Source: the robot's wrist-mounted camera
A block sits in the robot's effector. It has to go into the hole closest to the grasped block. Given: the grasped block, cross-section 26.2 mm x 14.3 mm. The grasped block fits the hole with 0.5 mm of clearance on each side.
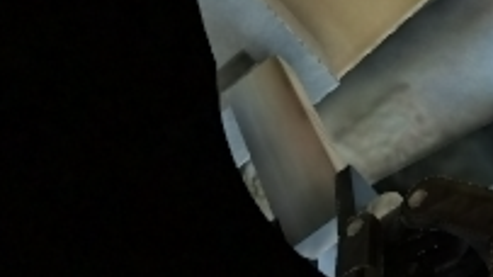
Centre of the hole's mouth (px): (231, 82)
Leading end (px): (259, 80)
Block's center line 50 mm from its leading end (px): (302, 174)
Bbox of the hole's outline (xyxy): [193, 48, 268, 114]
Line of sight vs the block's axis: 46 degrees
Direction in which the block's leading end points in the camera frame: [-0.37, -0.62, 0.69]
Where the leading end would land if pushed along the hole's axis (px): (259, 76)
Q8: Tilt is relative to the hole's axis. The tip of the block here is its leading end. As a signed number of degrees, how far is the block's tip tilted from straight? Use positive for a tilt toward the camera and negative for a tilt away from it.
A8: +21°
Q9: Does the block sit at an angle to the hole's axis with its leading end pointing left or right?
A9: Left
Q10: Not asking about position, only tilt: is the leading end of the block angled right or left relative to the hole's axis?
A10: Left
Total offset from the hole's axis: 11.7 mm
